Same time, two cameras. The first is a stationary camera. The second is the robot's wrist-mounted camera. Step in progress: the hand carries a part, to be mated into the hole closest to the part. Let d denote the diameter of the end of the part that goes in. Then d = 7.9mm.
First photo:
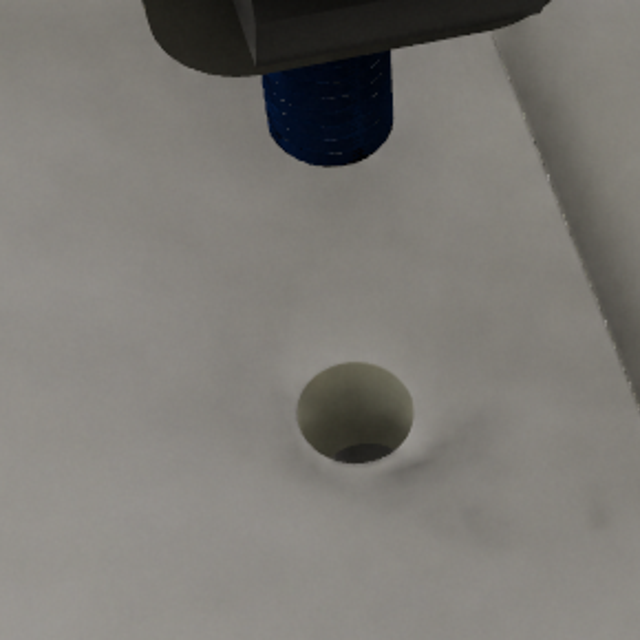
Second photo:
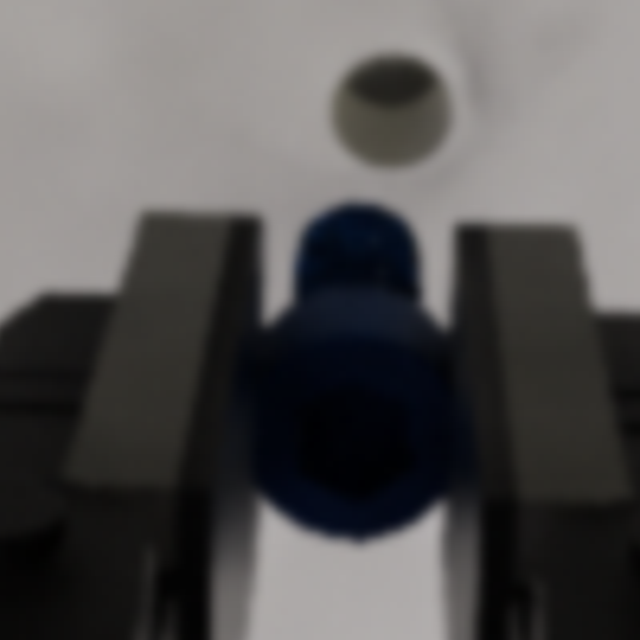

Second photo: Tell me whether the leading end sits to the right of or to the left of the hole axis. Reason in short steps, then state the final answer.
Leading end at (357, 257), hole at (392, 112)
Gap along the axis ≈ 32.0 mm
Pushed straight in, it lands at (357, 88)
Its miss has a component of 34.3 px to the left
Scale that way ≈ 13.32 px/mm
Offset = 34.3 / 13.32 = 2.6 mm
=> left
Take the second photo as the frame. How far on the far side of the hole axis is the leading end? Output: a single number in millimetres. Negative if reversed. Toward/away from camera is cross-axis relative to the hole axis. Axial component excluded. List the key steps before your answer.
The second photo: leading end at (357, 257), hole at (392, 112)
The first photo: leading end at (330, 118), hole at (355, 411)
Let g be the gap along the axis, d the offset away from the second photo's camera, and s the offset to the right in the second photo
s ≈ -2.6 mm
In the second photo it looks 9.2 mm out along the axis: 0.35 g + 0.94 d + 0.02 s = 9.2
In the first photo it looks 18.4 mm out along the axis: 0.5 g - 0.16 d - 0.85 s = 18.4
Solving: g = 31.7 mm, d = -2.0 mm
=> -2.0
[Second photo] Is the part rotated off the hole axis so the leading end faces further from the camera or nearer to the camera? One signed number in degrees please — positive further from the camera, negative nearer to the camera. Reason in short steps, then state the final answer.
If it were straight, the part would be seen about 23° from end-on
It's seen about 21° from end-on
Its tail end leans 23 - 21 = 2° nearer to the camera, so its leading end points further from the camera
=> 2
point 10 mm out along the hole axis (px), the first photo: (344, 344)
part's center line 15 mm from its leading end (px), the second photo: (355, 348)
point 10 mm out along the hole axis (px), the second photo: (393, 160)
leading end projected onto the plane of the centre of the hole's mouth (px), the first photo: (369, 377)
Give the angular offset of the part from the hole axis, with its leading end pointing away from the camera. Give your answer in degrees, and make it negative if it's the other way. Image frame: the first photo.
-1
